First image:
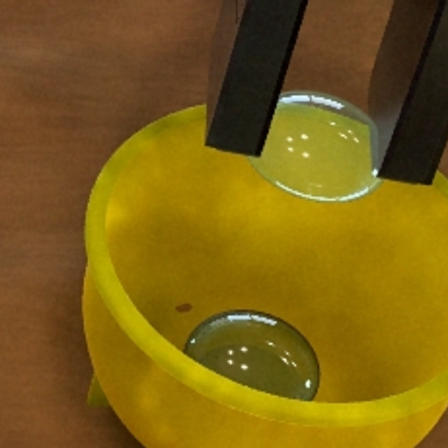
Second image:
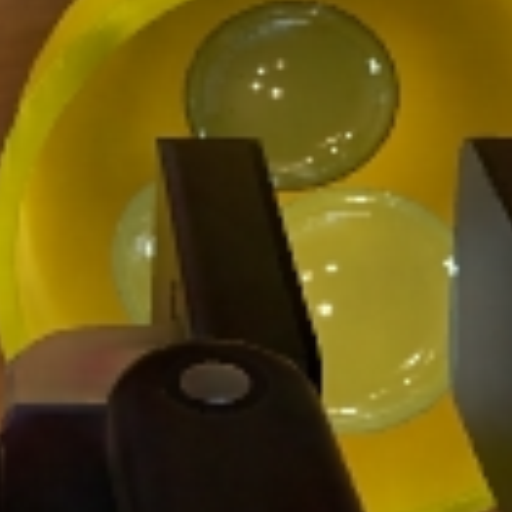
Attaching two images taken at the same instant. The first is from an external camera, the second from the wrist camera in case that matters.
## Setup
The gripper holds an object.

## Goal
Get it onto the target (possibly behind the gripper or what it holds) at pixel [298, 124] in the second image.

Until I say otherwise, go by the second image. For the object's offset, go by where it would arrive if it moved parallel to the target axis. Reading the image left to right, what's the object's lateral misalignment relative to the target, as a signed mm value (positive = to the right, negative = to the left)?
-0.6 mm

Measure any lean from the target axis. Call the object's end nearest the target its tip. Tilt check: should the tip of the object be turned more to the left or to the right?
right

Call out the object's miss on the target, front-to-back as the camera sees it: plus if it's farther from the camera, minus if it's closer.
-2.0 mm

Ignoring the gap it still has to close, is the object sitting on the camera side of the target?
Yes

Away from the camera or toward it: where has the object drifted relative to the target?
Toward it

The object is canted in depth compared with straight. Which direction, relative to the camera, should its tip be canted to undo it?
Toward the camera

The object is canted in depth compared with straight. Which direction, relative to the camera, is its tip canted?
Away from the camera

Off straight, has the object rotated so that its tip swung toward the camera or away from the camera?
Away from the camera
